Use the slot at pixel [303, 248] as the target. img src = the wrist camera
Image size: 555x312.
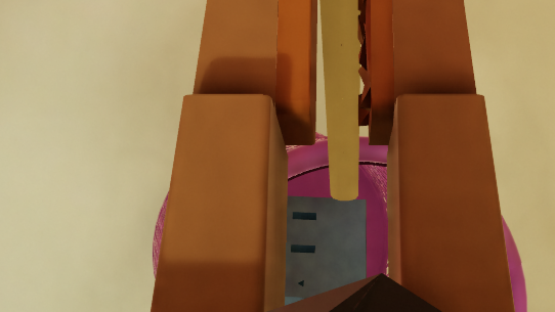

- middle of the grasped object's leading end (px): (344, 197)
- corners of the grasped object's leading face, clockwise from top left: (332, 194), (356, 195), (356, 201), (332, 200)
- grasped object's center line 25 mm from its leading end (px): (343, 142)
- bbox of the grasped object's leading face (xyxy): [332, 194, 356, 201]
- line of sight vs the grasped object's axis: 23.6°
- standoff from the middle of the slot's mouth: 53.1 mm
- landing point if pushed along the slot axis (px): (327, 290)
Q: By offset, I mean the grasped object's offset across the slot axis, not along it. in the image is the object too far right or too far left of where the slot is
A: too far right
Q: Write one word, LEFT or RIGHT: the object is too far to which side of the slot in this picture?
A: RIGHT
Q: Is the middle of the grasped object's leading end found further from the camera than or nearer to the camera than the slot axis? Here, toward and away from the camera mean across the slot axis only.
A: nearer
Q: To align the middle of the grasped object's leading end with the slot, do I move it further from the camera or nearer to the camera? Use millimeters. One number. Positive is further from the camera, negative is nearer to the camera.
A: +10.6
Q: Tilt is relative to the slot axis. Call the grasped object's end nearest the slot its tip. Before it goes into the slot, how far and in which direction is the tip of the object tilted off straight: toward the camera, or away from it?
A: 3.9° away from the camera
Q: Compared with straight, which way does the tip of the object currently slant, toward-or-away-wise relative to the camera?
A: Away from the camera
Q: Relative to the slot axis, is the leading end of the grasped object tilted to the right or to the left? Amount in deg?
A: 4.8° right
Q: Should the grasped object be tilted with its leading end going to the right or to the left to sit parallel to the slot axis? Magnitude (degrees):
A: 4.8° left
